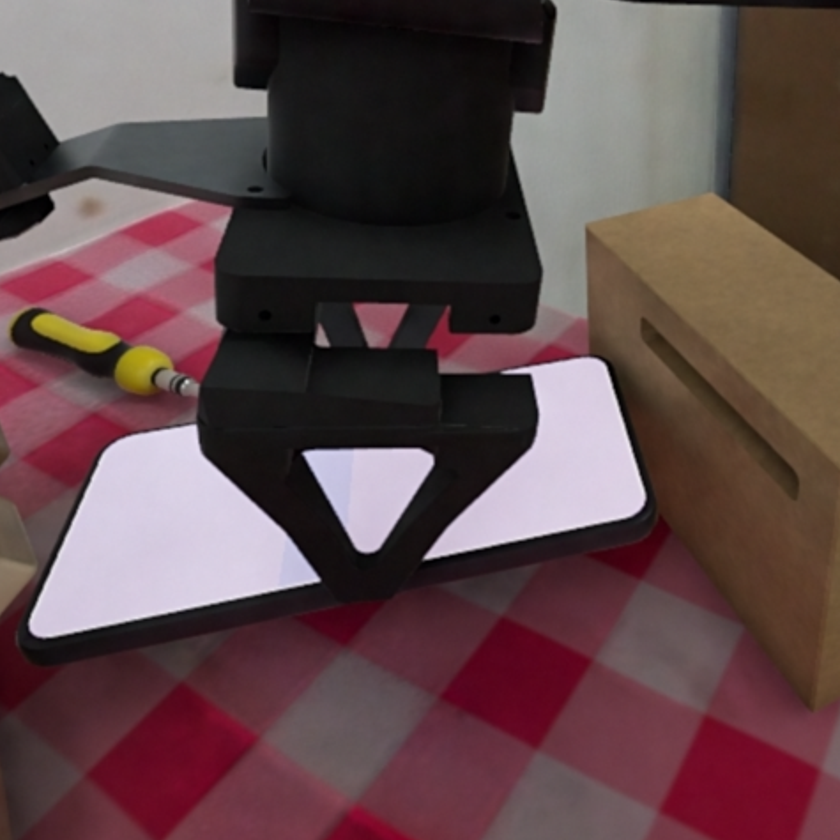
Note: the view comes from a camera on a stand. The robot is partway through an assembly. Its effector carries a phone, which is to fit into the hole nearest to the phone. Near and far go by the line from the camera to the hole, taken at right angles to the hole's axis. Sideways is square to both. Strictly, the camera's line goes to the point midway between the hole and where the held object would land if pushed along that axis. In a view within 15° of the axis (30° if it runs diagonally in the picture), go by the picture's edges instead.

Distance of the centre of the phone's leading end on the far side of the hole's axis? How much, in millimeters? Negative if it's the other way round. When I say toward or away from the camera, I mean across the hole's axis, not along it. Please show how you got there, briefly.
Leading end at [634, 432], hole at [709, 397]
Gap along the axis ≈ 8.6 mm
Pushed straight in, it lands at [658, 424]
Its miss has a component of 56.6 px further from the camera
Scale that way ≈ 1.38 px/mm
Offset = 56.6 / 1.38 = 41.0 mm
Answer: 41.0

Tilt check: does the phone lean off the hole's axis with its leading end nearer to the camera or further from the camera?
nearer

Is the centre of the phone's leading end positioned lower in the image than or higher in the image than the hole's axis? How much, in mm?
2.1 mm lower

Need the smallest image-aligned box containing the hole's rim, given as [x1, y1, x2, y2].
[640, 320, 797, 498]

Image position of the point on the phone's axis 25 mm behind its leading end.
[555, 447]

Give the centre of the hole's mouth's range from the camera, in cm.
25.3 cm
